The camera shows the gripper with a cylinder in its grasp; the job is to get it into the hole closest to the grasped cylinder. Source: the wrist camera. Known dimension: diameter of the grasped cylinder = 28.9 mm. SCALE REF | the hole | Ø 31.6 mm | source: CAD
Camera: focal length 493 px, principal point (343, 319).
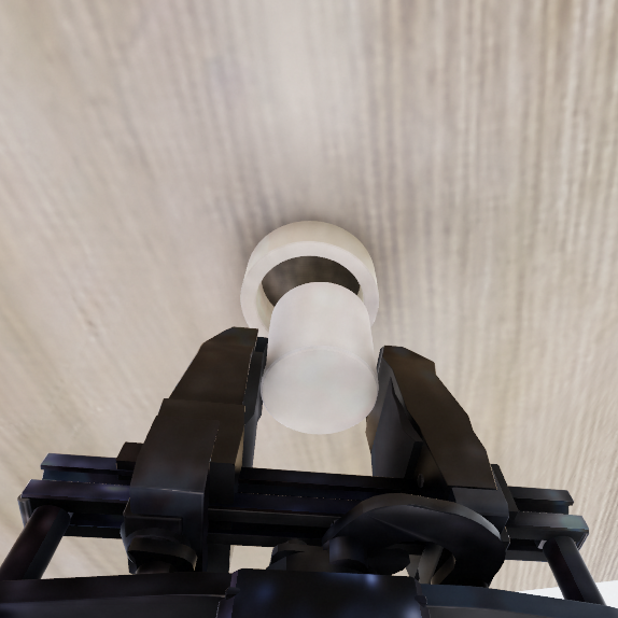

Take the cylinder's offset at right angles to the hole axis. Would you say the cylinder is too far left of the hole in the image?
No
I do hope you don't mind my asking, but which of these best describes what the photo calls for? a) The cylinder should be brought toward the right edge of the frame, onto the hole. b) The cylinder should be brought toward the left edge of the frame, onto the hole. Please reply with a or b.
b
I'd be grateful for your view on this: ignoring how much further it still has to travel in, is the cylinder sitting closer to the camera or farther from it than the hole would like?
farther
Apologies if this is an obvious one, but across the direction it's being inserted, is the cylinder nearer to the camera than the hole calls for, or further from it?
further
